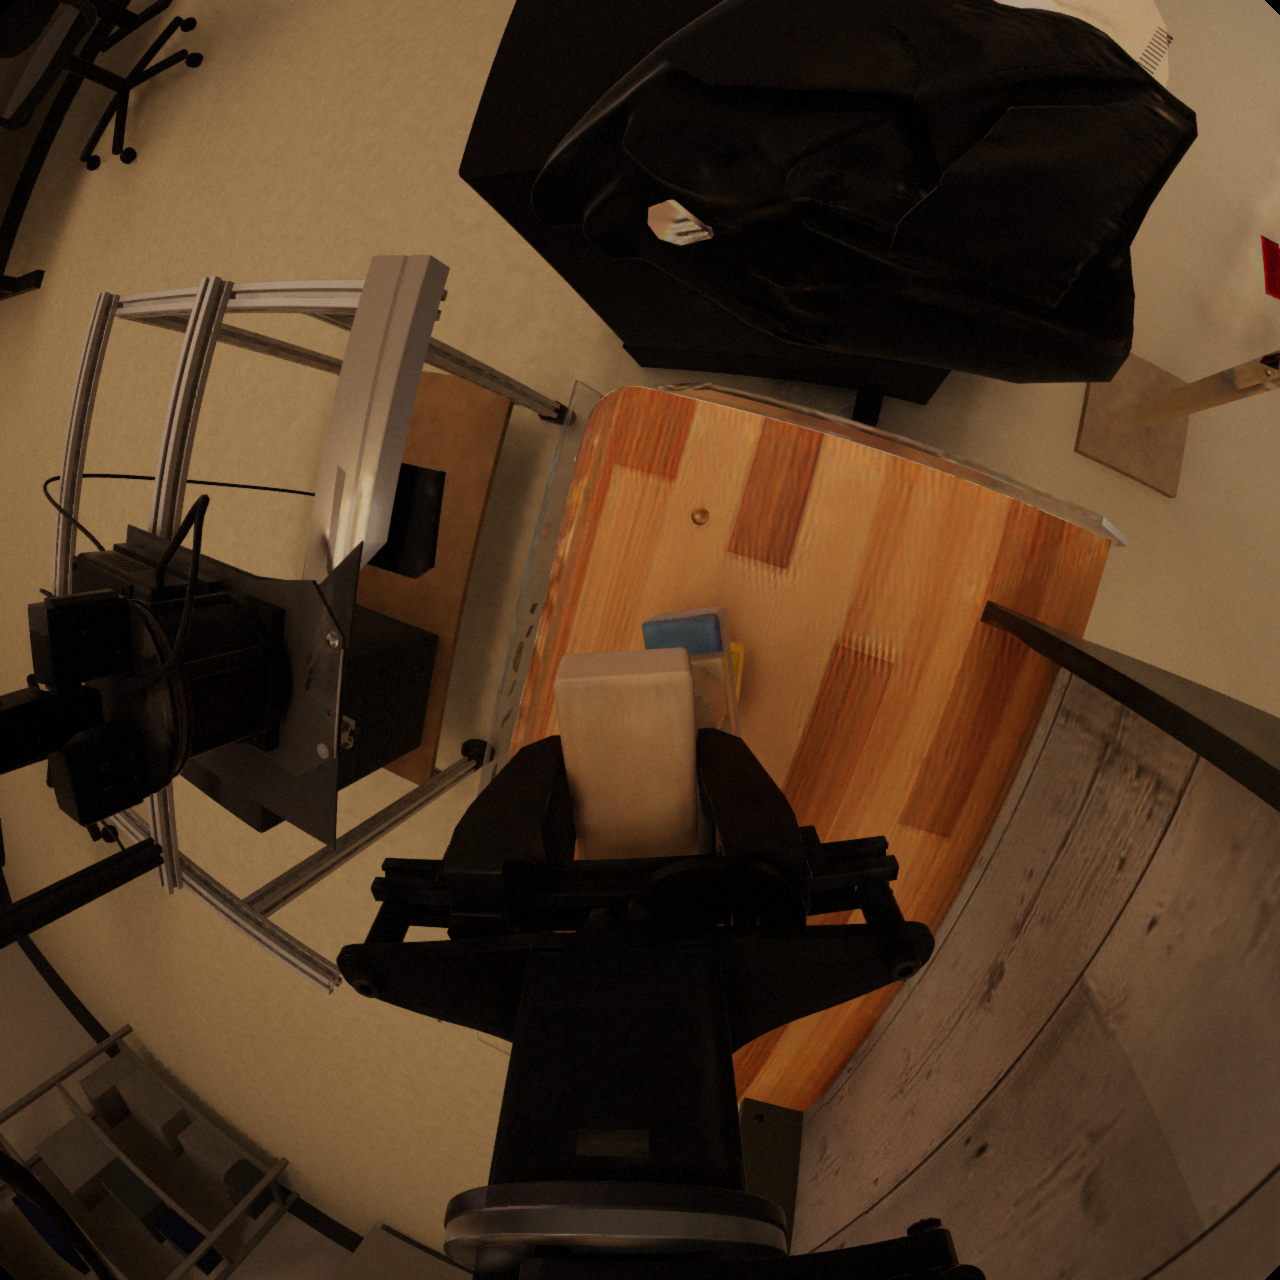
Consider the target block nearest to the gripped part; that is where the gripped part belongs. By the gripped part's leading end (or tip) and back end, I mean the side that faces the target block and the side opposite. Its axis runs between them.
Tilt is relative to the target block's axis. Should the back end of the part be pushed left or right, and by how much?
Left, 13.5°
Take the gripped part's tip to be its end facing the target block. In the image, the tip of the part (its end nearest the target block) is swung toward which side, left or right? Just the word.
left
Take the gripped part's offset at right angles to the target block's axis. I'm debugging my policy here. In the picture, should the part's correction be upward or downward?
Downward
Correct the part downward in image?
Yes
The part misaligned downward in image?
No
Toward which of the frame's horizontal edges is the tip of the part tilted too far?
Toward the top edge
